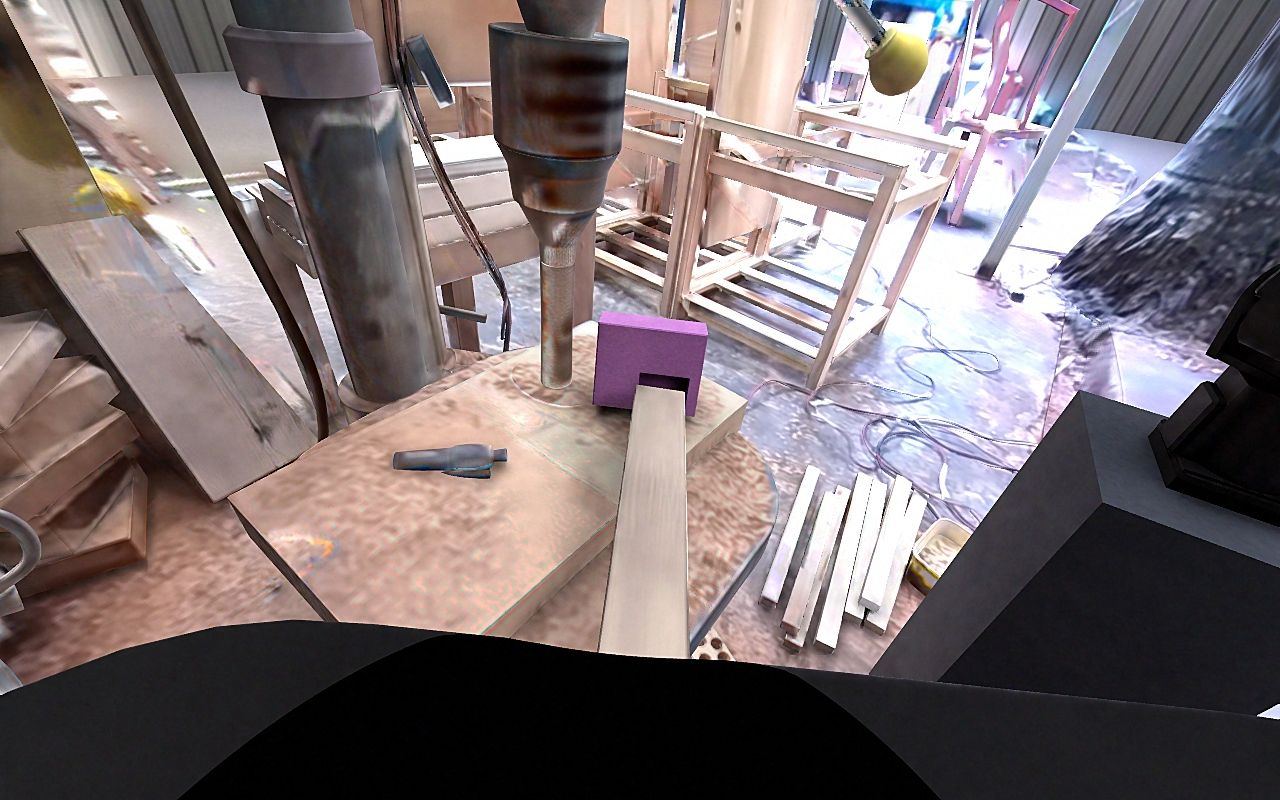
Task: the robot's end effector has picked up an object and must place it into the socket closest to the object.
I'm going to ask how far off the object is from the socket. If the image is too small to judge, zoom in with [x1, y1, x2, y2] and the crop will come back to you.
[560, 310, 780, 530]
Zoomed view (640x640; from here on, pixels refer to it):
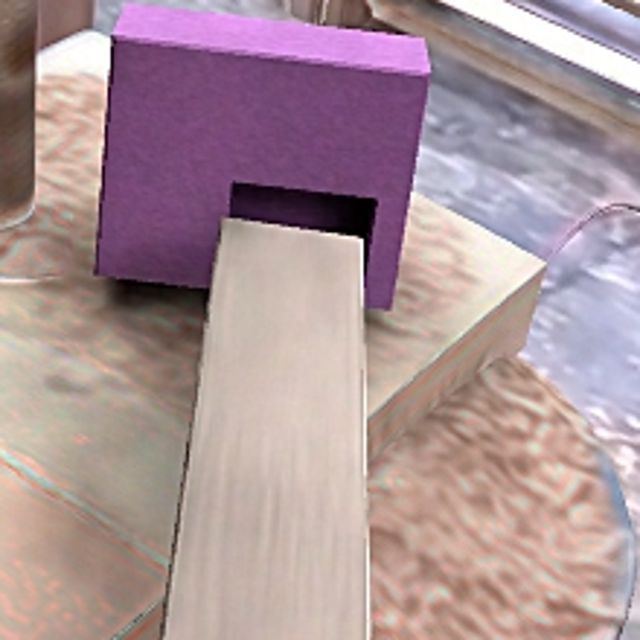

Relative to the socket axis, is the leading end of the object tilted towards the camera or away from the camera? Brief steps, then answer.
If it were straight, the object would be seen about 25° from end-on
It's seen about 31° from end-on
Its tail end leans 31 - 25 = 6° away from the camera, so its leading end points towards the camera
=> towards

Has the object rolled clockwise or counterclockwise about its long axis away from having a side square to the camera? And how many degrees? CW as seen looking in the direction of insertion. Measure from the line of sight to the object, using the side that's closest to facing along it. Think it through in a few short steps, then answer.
Across its leading end, its midline runs from (215, 248) to (356, 270)
Square to the camera, that would run from (215, 254) to (357, 264)
So it's rolled about 6° clockwise
=> 6° clockwise

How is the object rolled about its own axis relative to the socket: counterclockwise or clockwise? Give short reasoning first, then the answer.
Across its leading end, its midline runs from (215, 248) to (356, 270)
Matched to the socket, that would run from (215, 251) to (356, 267)
So it's rolled about 2° clockwise
=> clockwise

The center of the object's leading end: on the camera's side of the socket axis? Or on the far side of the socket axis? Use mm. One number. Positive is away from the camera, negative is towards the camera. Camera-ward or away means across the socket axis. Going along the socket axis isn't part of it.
-2.9

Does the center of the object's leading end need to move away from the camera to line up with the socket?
yes

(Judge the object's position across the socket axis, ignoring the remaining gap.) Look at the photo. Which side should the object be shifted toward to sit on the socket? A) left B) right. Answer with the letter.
B

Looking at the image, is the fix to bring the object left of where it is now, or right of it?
The fix is to bring it right.
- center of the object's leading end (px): (286, 259)
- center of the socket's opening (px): (299, 229)
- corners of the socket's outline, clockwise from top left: (231, 181), (378, 198), (365, 276), (222, 259)
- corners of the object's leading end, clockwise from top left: (220, 215), (363, 236), (349, 302), (210, 281)
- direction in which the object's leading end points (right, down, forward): [0.06, -0.51, 0.86]
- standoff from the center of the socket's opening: 21.3 mm
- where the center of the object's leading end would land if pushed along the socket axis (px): (288, 216)
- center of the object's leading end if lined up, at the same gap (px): (297, 273)
